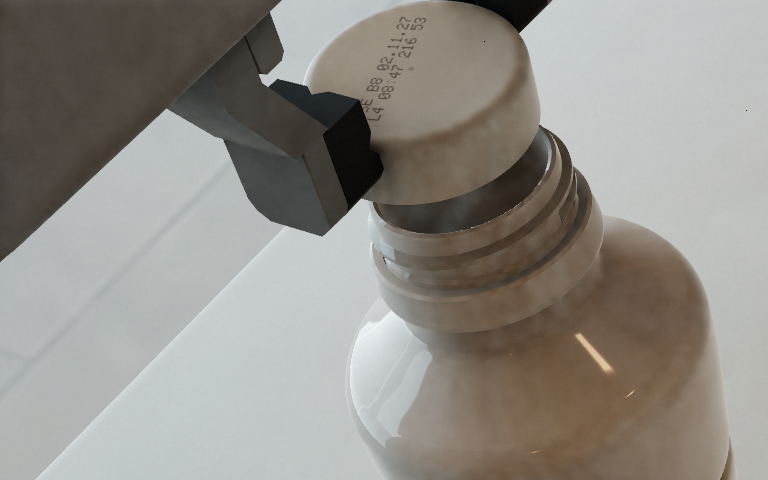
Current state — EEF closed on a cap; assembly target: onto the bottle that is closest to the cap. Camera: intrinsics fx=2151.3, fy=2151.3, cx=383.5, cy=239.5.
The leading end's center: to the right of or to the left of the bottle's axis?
Left

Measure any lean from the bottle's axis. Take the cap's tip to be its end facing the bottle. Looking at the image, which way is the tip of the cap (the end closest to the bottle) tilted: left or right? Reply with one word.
left

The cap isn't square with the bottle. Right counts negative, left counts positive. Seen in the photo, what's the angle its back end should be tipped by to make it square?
5°

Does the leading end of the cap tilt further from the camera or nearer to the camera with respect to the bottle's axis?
Further

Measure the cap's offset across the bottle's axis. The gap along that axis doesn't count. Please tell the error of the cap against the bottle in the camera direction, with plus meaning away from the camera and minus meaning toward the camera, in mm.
+7.2 mm

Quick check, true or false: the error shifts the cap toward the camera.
False

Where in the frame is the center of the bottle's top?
[460, 172]

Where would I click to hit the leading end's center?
[427, 127]

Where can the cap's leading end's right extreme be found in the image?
[537, 94]

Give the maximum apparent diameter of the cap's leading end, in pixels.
230 px

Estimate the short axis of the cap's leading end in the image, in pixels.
147 px

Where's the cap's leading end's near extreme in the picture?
[452, 200]

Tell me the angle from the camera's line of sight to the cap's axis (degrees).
50°

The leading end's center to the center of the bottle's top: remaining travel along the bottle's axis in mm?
6.1 mm

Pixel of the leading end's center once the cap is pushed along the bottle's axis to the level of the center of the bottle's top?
[437, 155]
